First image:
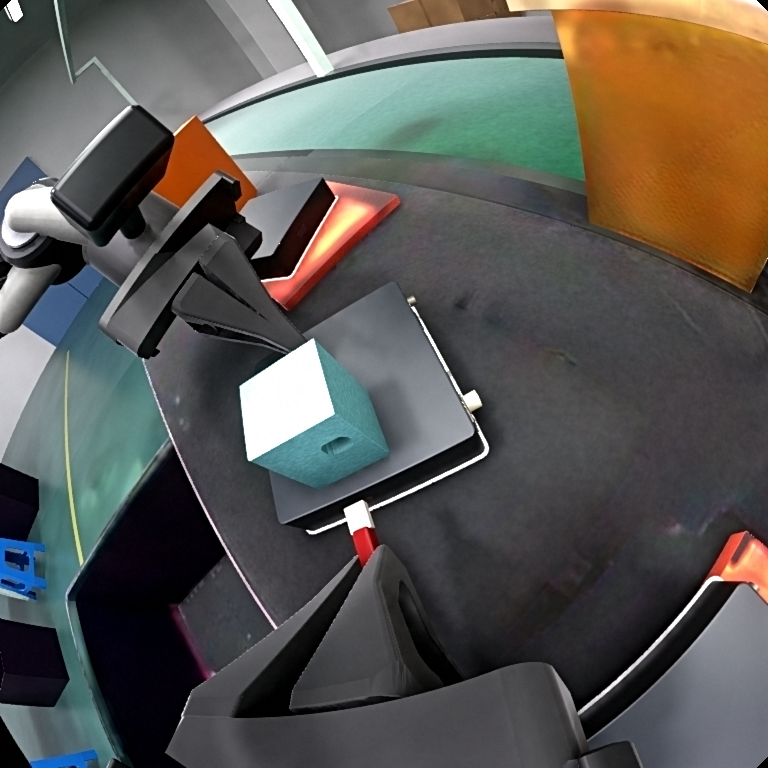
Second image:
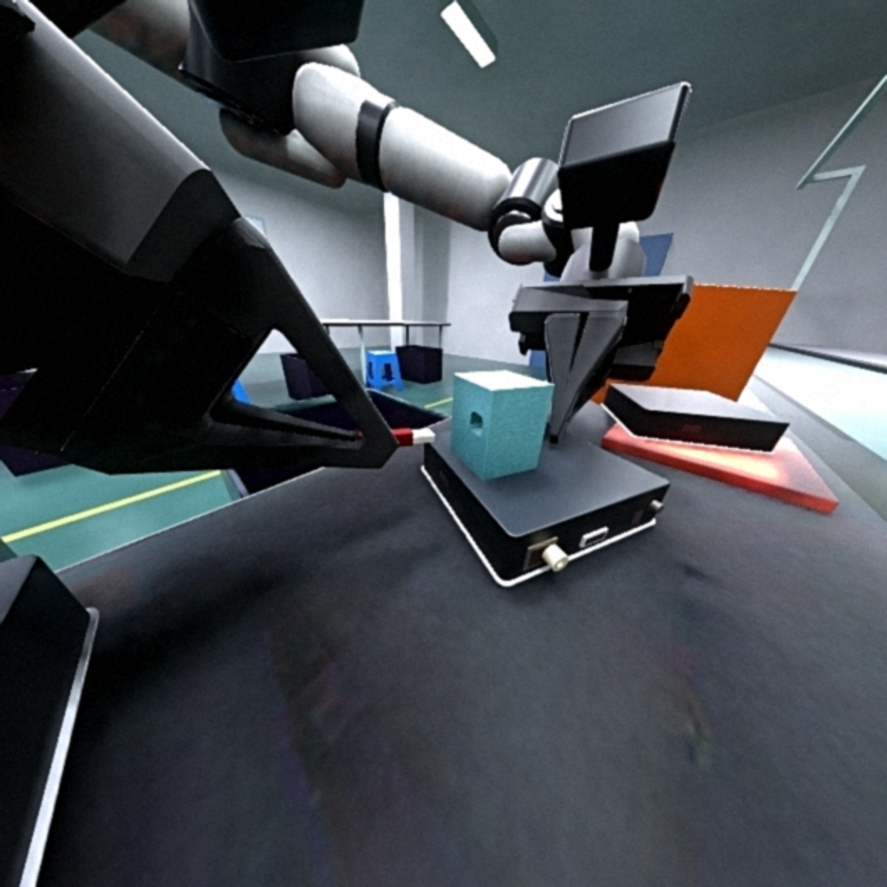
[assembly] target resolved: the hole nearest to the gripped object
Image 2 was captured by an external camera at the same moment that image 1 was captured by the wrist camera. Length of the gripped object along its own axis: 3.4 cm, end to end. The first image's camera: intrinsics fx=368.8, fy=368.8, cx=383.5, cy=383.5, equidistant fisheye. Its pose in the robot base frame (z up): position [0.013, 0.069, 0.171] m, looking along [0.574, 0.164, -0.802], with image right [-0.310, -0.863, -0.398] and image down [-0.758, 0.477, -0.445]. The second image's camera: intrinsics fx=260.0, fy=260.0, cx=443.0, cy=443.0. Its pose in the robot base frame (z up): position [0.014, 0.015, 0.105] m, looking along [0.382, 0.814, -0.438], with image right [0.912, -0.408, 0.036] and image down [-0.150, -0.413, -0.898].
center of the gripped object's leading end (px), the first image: (355, 505)
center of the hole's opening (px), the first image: (337, 446)
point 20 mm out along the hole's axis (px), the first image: (351, 493)
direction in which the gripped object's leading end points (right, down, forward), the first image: [-0.30, -0.71, 0.64]
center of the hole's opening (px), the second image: (476, 423)
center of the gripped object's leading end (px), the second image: (431, 435)
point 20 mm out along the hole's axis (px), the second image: (439, 428)
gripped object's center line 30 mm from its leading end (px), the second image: (367, 440)
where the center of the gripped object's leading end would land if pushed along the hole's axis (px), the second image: (474, 429)
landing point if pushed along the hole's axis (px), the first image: (338, 450)

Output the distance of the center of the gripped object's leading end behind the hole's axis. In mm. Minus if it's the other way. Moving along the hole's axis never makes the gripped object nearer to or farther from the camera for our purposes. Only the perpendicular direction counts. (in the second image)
3.0

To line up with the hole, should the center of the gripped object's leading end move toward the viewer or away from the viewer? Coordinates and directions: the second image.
toward

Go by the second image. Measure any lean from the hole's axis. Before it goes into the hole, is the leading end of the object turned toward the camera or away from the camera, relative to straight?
away

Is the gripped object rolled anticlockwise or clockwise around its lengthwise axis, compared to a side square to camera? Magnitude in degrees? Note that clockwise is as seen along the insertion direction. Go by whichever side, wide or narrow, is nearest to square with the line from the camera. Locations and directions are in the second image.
Hard to tell from this view: probably between 36° clockwise and 3° anticlockwise. I'd look again from closer, or from another side.

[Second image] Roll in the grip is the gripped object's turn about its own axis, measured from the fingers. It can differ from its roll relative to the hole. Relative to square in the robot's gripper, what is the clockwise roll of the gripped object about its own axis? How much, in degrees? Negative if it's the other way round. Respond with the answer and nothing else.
0

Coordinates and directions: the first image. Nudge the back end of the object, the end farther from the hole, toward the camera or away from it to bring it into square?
Away from it

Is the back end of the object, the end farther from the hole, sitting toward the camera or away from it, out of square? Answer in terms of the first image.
Toward the camera
